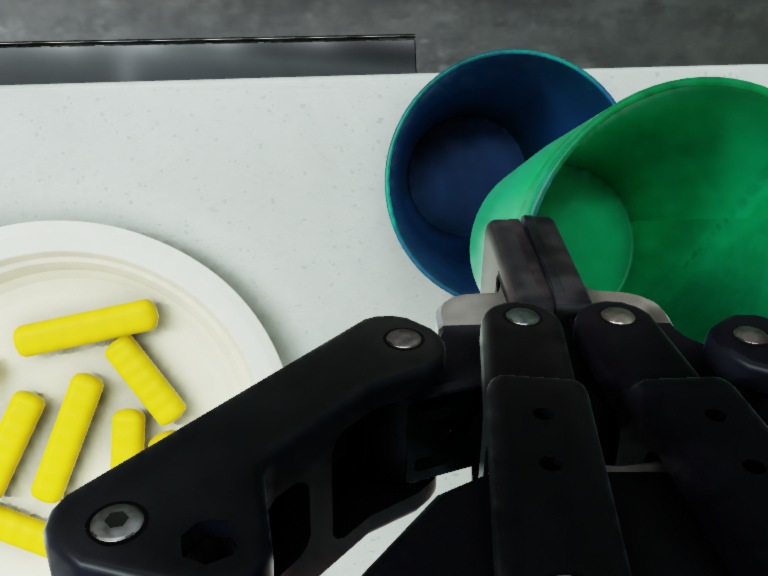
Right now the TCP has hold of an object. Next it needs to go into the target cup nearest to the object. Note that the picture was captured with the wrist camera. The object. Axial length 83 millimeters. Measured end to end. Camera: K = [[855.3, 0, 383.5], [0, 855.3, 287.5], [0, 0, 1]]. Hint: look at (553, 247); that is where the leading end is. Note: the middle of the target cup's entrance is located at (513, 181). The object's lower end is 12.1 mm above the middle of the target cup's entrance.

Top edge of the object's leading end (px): (554, 159)
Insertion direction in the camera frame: [-0.08, -0.15, 0.99]
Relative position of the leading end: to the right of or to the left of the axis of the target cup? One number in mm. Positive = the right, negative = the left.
9.5
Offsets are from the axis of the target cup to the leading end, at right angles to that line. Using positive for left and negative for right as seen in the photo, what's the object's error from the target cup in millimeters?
-9.5 mm
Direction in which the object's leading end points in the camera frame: [-0.17, -0.12, 0.98]
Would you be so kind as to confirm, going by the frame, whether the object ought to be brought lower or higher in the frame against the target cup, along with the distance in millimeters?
Higher, 19.0 mm
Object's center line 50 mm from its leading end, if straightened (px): (611, 268)
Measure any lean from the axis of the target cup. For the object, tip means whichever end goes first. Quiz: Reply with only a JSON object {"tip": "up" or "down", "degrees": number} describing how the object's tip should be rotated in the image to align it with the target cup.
{"tip": "up", "degrees": 2}
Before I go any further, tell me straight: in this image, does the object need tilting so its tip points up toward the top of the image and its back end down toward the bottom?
Yes
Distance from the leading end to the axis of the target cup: 21.2 mm
